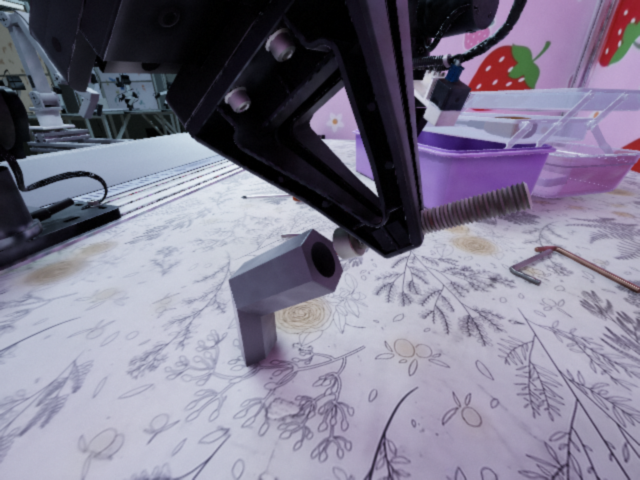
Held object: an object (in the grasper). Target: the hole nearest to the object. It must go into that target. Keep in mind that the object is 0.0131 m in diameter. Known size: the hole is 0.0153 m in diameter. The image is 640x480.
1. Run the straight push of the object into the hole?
Not yet. Swing the object's back end 7.7° toward the top of the picture and 3.0° further from the camera, pivoting on its leading end. Shift the object 3.0 mm toward the bottom of the picture and 3.6 mm nearer to the camera. Then slide it straight in.
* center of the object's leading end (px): (340, 243)
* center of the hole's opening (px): (323, 259)
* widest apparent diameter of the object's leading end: 33 px
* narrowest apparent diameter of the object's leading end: 17 px
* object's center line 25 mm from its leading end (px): (399, 228)
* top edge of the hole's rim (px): (316, 241)
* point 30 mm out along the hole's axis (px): (390, 231)
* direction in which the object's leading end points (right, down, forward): [-0.79, 0.22, 0.58]
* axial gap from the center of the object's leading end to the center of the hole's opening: 8.2 mm
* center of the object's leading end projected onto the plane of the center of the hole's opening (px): (325, 250)
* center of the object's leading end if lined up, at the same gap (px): (339, 252)
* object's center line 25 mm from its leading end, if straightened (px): (397, 219)
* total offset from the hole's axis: 4.7 mm
